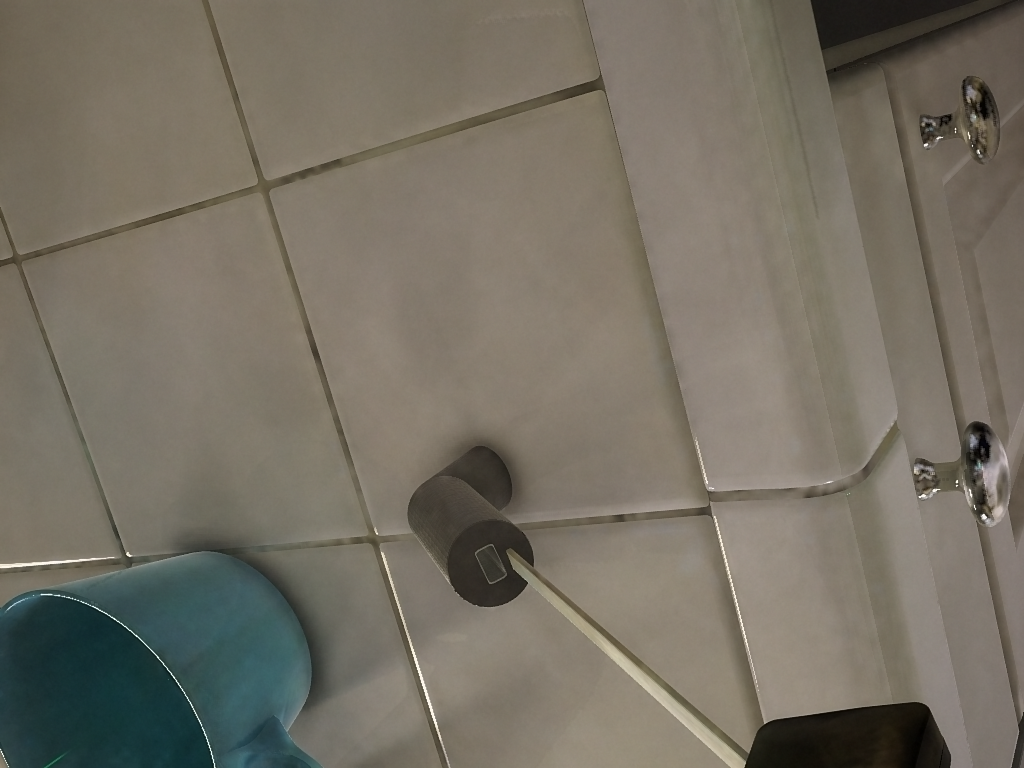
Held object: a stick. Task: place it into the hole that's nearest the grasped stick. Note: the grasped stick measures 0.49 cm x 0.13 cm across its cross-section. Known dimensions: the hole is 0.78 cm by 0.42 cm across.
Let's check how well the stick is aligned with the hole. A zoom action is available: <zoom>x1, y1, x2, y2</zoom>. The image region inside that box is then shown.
<zoom>460, 510, 570, 620</zoom>
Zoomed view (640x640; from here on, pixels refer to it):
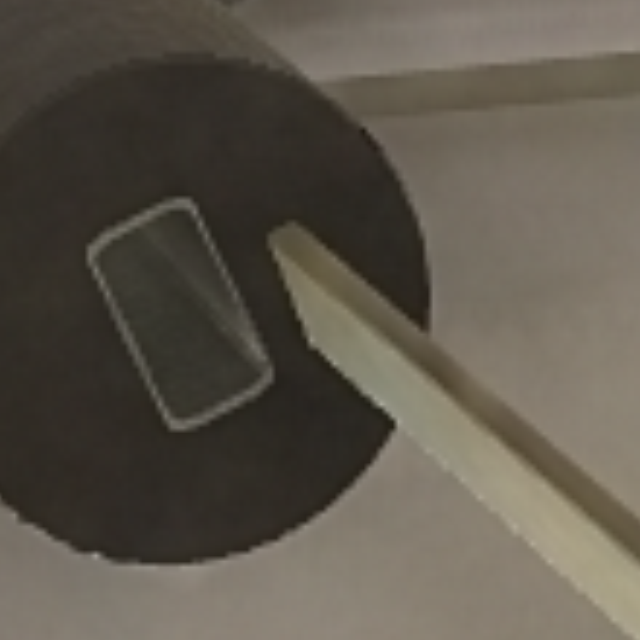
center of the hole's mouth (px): (180, 314)
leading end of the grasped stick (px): (304, 283)
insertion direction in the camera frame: [-0.23, -0.09, 0.97]
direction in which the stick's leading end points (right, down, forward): [-0.29, -0.12, 0.95]
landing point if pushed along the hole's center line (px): (262, 241)
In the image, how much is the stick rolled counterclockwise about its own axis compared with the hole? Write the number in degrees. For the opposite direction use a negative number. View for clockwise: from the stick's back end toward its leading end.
-3
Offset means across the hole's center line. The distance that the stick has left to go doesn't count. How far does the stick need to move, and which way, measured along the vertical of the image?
3 mm toward the bottom
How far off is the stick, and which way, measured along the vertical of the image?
3 mm toward the top
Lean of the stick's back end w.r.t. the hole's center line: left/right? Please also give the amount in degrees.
right, 4°
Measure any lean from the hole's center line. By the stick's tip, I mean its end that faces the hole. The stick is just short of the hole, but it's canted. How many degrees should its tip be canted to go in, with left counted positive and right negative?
-4°
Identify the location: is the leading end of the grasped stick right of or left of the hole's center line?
right
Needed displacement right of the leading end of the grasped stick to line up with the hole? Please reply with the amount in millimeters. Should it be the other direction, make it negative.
-3
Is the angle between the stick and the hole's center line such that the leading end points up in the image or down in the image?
up
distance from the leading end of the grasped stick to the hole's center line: 4 mm
